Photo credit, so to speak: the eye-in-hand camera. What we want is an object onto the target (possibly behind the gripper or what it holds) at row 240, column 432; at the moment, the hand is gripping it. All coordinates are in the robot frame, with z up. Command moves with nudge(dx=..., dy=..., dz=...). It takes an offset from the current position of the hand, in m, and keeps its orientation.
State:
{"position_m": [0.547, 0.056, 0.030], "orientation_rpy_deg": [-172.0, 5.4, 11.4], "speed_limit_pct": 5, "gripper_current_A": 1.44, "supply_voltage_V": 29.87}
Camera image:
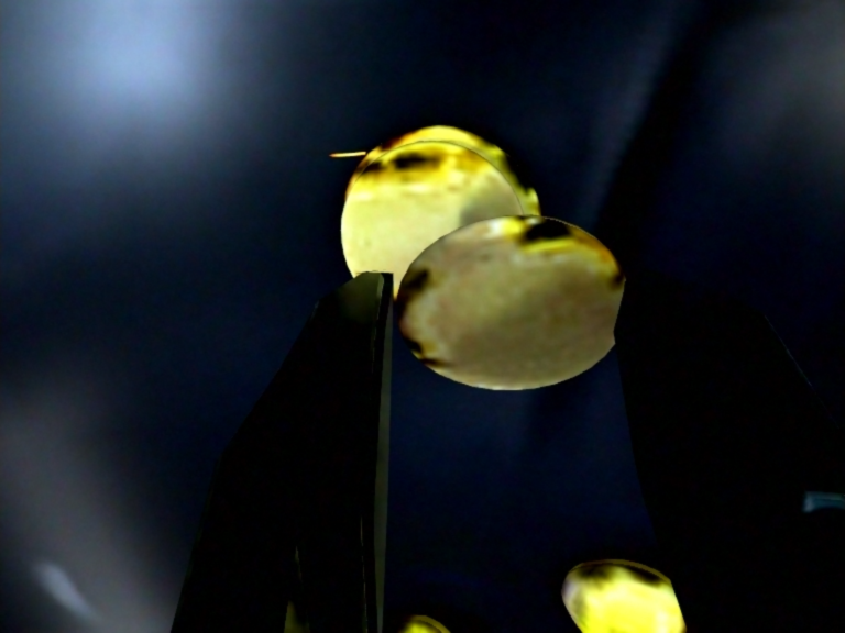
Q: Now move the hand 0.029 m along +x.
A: nudge(dx=0.029, dy=0.000, dz=0.000)
